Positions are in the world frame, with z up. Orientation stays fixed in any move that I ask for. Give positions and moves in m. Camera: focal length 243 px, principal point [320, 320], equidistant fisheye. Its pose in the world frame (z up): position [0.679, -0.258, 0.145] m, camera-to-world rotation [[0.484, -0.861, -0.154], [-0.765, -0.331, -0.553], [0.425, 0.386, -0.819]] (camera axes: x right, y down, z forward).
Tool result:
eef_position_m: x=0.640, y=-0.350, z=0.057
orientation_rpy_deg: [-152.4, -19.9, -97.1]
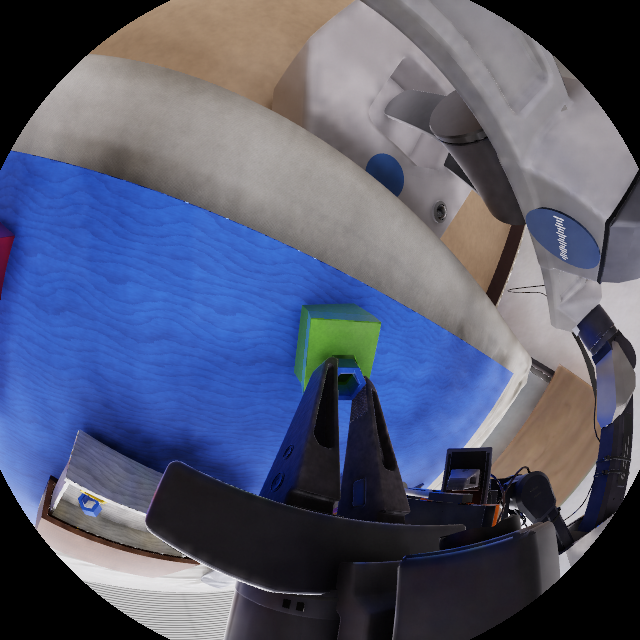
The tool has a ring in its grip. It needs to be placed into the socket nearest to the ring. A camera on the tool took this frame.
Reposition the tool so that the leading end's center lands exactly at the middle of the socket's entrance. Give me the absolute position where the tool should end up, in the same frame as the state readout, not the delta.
x=0.641, y=-0.351, z=0.055

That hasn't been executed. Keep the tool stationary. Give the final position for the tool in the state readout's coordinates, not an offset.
x=0.640, y=-0.350, z=0.057
